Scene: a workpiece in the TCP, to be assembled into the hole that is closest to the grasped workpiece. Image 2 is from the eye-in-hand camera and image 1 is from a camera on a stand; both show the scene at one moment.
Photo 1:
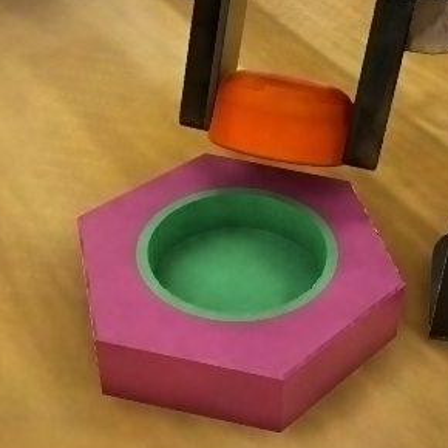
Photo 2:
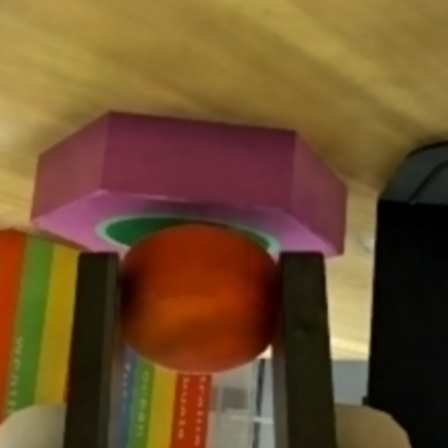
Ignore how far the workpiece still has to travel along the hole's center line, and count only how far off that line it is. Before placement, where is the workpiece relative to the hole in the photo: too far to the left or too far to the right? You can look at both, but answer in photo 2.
It's too far to the right.

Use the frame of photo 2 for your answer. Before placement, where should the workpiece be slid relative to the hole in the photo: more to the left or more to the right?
It should be slid more to the left.

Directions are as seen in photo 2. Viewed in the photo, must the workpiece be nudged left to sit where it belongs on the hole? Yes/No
Yes

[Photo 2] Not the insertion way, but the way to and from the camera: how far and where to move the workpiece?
19.5 mm farther from the camera

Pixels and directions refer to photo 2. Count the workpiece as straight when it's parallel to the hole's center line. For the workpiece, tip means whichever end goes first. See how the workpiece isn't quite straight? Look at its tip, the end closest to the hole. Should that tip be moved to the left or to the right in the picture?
Right

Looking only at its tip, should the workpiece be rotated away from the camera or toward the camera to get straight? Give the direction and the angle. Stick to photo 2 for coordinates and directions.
Toward the camera, 28°

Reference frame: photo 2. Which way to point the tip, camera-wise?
Toward the camera.

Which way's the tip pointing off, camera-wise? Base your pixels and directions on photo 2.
Away from the camera.
